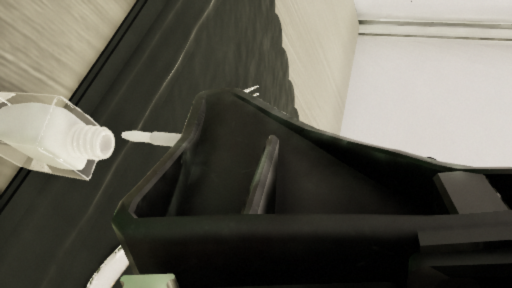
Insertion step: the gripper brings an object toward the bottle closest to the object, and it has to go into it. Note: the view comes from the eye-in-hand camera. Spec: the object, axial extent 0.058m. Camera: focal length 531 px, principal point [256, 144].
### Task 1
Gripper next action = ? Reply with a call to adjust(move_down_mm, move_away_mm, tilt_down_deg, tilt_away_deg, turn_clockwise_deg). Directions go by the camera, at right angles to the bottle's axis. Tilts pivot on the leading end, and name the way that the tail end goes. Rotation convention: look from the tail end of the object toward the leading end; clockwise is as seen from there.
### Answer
adjust(3.9, -1.9, 1, 0, 0)
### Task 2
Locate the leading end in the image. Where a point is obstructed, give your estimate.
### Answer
[123, 135]
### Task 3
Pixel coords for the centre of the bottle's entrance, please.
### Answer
[106, 144]
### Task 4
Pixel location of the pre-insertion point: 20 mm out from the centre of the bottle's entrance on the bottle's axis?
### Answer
[156, 150]
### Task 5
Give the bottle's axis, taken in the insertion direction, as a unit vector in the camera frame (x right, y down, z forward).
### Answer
[-0.93, -0.11, 0.35]
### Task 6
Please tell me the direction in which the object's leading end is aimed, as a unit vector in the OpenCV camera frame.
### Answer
[-0.93, -0.09, 0.35]
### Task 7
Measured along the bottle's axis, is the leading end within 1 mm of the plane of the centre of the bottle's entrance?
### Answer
No
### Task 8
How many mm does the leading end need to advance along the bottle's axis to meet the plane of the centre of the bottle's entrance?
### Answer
5.2 mm
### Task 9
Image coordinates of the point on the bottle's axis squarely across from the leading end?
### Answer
[119, 145]
